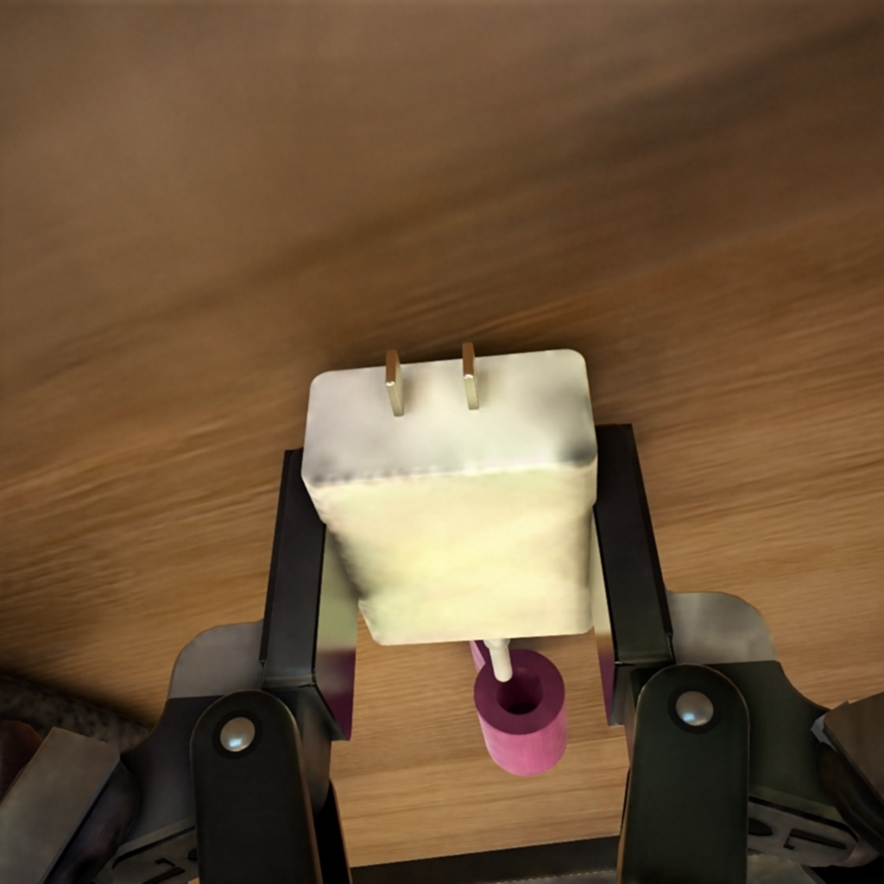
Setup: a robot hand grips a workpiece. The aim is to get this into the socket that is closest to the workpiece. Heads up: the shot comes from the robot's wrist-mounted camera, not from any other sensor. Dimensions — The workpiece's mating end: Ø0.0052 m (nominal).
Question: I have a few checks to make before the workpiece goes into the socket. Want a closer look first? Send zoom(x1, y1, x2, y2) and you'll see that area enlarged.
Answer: zoom(420, 570, 590, 740)
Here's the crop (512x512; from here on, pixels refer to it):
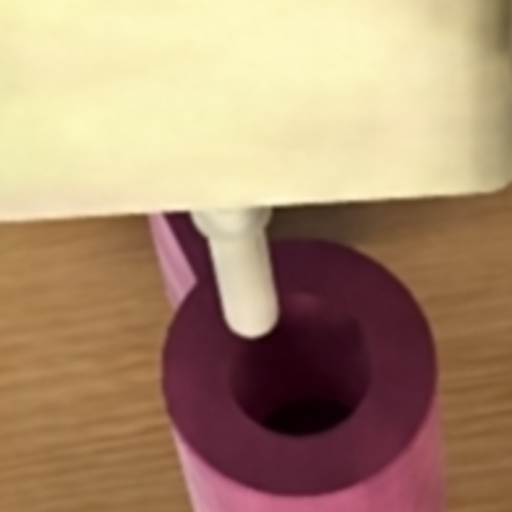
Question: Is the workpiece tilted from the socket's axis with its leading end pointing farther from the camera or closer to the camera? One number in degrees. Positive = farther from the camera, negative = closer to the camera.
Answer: 0
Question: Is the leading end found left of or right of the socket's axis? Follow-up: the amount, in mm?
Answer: Left, 2.5 mm
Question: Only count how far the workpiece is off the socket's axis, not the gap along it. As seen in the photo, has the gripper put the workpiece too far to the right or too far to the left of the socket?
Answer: It has put it too far to the left.
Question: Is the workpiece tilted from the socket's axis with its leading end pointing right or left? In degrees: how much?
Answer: 0 degrees
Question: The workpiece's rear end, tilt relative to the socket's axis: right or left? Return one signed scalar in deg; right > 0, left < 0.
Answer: 0
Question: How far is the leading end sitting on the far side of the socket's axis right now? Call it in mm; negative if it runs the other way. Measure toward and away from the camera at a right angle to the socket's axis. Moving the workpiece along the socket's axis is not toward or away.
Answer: 2.3
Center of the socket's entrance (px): [297, 363]
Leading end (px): [251, 311]
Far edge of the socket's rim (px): [285, 295]
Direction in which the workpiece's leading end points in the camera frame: [0.13, 0.61, 0.79]
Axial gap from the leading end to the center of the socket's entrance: 4.8 mm
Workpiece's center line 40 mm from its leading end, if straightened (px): [196, 30]
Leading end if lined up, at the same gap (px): [293, 336]
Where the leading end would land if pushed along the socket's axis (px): [256, 339]
